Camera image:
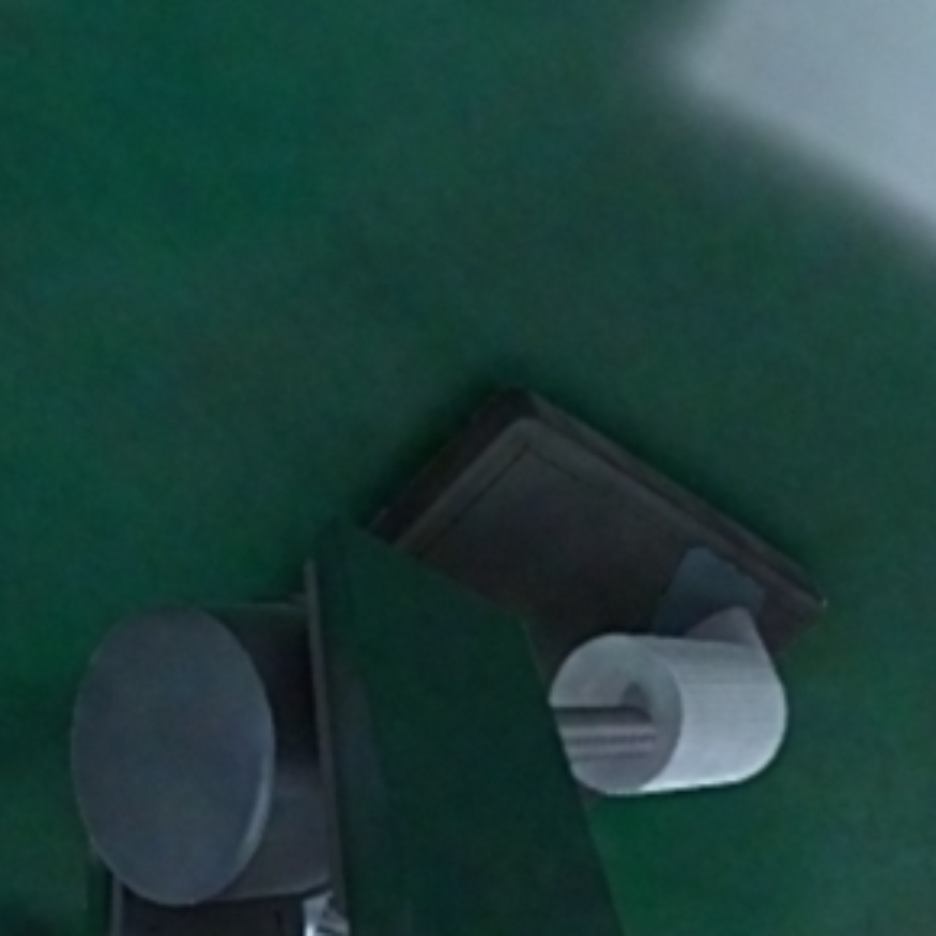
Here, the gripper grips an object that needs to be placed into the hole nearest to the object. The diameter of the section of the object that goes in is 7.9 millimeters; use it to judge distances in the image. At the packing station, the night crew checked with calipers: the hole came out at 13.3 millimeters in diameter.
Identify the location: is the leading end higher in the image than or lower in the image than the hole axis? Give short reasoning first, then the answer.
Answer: Leading end at [631, 732], hole at [614, 714]
Gap along the axis ≈ 0.4 mm
Pushed straight in, it lands at [633, 732]
Its miss has a component of 18.8 px toward the bottom of the picture
Scale that way ≈ 6.76 px/mm
Offset = 18.8 / 6.76 = 2.8 mm
Answer: Lower

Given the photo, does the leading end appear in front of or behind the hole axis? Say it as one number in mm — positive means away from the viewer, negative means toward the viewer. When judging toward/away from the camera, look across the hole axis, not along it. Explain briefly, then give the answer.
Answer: Leading end at [631, 732], hole at [614, 714]
Gap along the axis ≈ 0.4 mm
Pushed straight in, it lands at [633, 732]
Its miss has a component of 18.4 px toward the viewer
Scale that way ≈ 5.82 px/mm
Offset = 18.4 / 5.82 = 3.2 mm
Answer: -3.2

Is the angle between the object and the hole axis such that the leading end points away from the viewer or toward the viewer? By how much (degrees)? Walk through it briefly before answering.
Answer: Leading end at [631, 732]
50 mm back along its center line: [427, 741]
If it were straight, that would be at [422, 741]
The difference has a component of 4.9 px toward the viewer
At about 6.66 px/mm, that's 4.9 / 6.66 = 0.7 mm
Its back end leans asin(0.7 / 50) = 1° that way, so its leading end points away from the viewer
Answer: 1° away
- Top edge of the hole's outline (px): [612, 668]
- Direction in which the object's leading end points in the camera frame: [0.66, -0.04, 0.75]
